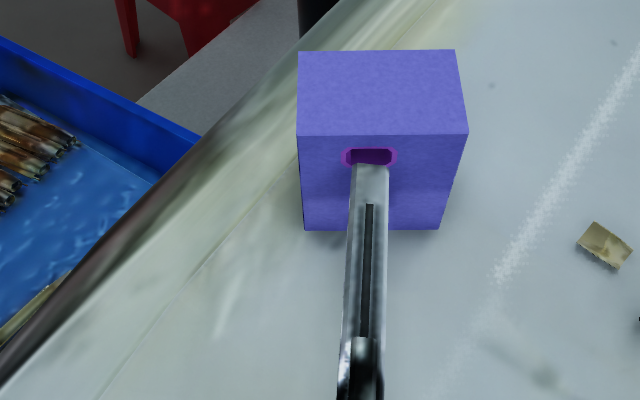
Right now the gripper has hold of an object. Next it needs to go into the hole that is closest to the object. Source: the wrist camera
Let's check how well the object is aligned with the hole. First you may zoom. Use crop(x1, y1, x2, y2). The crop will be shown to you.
crop(290, 110, 460, 280)
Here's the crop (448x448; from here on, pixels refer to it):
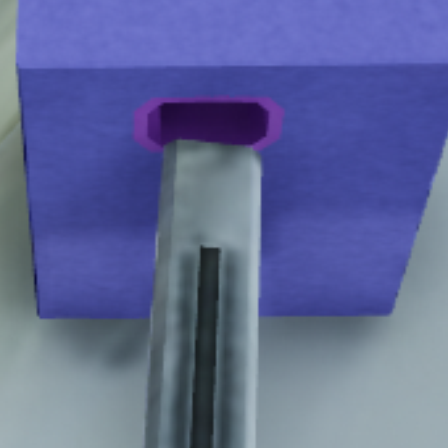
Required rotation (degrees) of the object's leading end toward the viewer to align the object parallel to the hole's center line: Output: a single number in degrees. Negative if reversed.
4
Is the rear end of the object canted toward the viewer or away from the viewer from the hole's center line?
Toward
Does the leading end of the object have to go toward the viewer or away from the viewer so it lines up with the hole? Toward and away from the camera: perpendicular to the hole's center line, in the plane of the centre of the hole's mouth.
Away
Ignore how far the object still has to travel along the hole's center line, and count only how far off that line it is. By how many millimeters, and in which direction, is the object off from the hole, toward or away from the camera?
1.6 mm toward the camera
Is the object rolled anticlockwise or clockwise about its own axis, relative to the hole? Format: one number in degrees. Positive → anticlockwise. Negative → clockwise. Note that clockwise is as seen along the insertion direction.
-5
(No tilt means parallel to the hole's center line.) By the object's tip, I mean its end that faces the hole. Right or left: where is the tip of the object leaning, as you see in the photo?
right
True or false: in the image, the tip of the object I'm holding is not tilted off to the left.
True
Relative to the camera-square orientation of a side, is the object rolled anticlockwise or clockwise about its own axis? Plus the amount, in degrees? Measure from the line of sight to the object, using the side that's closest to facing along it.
6 deg clockwise
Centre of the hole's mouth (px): (207, 124)
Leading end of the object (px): (211, 158)
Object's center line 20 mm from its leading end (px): (203, 321)
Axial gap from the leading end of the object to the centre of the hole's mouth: 5.5 mm
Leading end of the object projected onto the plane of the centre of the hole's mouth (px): (209, 115)
